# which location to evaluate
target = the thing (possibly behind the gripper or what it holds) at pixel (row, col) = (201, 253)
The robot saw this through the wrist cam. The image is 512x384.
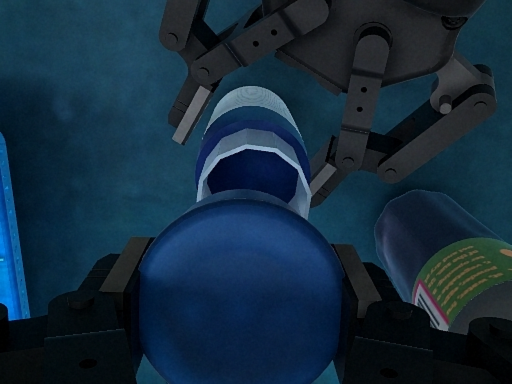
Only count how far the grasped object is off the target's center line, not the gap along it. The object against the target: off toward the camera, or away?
away
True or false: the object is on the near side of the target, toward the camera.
False
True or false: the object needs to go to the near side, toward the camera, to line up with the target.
True
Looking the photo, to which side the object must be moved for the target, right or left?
Right
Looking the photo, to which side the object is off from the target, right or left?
Left
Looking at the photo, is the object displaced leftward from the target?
Yes
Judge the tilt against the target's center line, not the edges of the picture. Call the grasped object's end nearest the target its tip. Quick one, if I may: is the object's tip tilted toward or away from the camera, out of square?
Away
